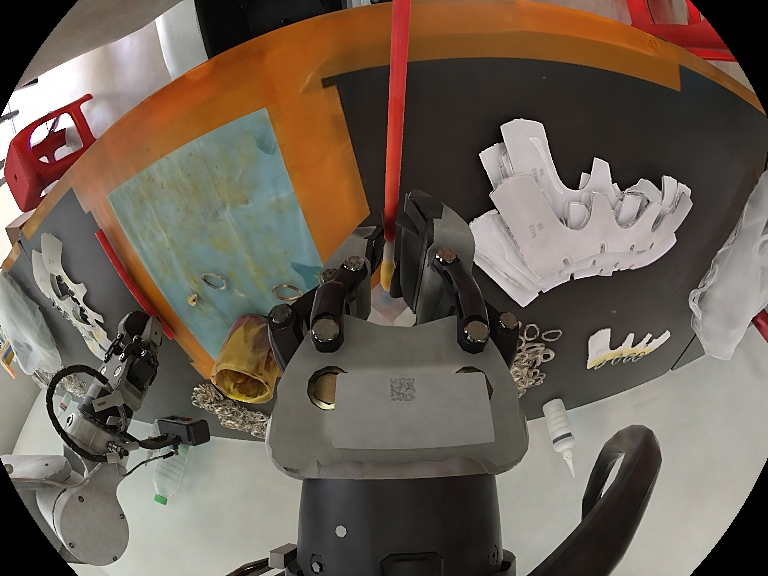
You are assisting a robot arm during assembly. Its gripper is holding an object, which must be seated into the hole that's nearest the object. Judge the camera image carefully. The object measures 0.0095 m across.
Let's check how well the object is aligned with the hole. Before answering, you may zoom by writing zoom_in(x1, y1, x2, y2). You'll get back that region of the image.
zoom_in(340, 240, 440, 340)
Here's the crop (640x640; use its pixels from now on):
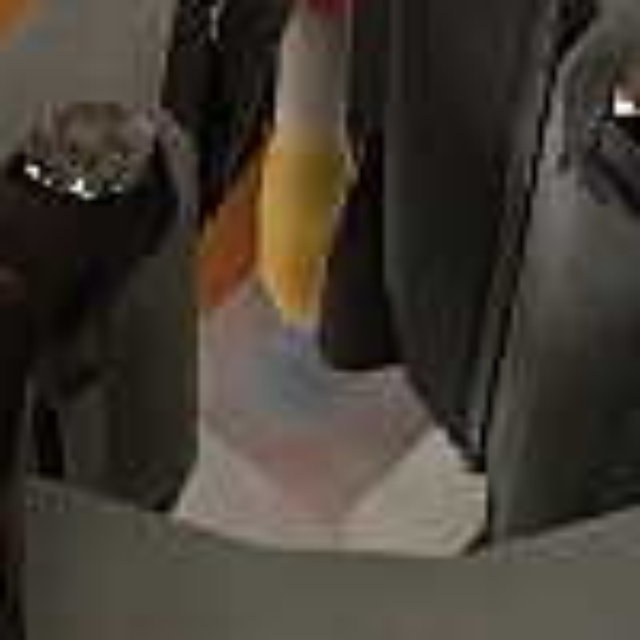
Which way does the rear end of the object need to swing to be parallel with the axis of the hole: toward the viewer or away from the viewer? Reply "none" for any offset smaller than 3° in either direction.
Toward
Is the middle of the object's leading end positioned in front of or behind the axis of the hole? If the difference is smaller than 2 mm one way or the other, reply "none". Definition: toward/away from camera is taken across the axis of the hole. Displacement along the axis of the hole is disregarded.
Behind
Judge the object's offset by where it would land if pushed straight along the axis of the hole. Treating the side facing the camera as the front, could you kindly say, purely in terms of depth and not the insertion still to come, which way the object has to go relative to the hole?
Toward the front
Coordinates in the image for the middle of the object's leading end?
[301, 328]
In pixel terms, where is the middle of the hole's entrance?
[298, 382]
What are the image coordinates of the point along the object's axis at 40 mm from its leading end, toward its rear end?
[316, 64]
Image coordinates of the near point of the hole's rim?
[297, 438]
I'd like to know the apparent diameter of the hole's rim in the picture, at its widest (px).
123 px
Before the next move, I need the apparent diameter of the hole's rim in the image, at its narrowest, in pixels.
109 px
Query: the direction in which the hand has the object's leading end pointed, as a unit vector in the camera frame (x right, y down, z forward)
[-0.02, 0.61, 0.80]
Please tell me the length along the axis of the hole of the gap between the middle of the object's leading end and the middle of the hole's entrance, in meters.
0.0058 m
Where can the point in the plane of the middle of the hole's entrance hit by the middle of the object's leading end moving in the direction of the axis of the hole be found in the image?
[300, 354]
